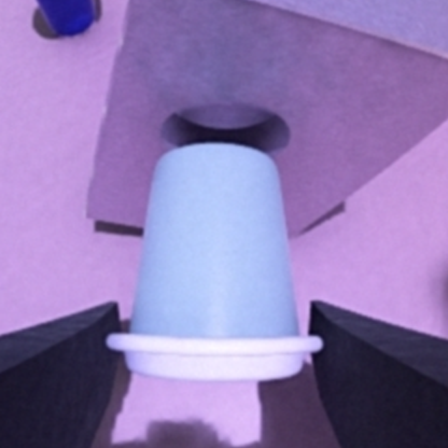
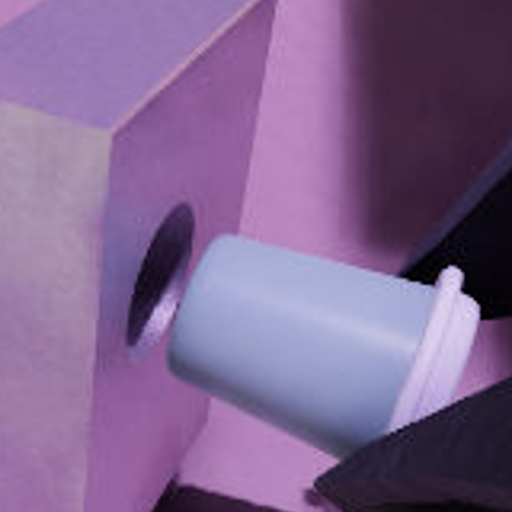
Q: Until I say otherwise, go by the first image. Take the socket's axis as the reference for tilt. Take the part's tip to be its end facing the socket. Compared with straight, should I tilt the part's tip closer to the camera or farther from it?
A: Farther from the camera.

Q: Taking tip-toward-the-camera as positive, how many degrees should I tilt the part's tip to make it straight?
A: -5 degrees

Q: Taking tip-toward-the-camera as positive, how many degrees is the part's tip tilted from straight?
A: 5 degrees

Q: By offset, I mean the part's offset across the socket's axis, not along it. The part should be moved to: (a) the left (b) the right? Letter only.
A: b
